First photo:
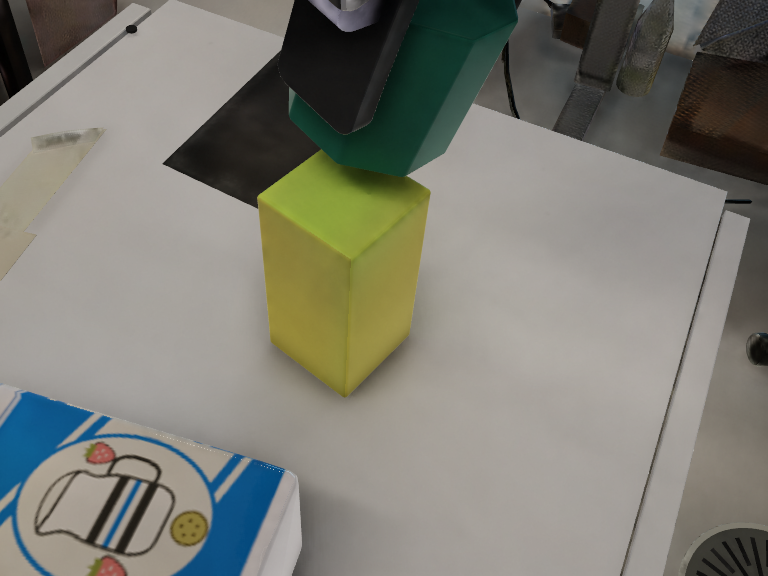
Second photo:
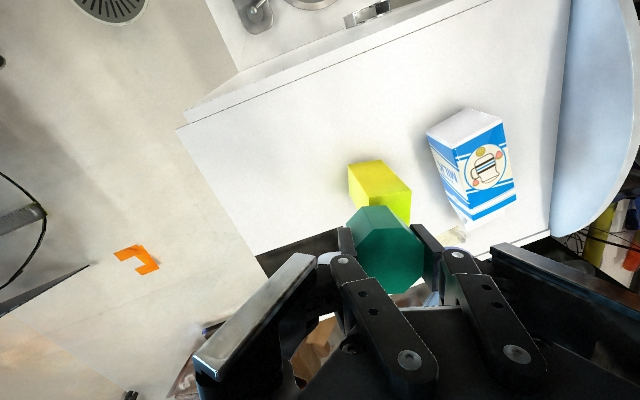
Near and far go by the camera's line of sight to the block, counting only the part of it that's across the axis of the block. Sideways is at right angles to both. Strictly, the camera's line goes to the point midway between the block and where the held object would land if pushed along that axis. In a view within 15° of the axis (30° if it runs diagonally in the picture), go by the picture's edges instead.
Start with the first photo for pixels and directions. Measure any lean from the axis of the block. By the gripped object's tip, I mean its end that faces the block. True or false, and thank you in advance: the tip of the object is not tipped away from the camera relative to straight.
False

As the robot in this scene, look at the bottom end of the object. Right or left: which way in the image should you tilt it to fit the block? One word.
right

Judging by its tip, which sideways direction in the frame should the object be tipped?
Right

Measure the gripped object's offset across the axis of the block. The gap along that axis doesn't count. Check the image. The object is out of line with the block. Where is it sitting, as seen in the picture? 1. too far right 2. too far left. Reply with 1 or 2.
1

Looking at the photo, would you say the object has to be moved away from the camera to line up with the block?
No

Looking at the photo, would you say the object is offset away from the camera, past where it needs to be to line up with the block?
Yes

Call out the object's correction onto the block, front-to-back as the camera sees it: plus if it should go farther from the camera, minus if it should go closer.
-15.4 mm
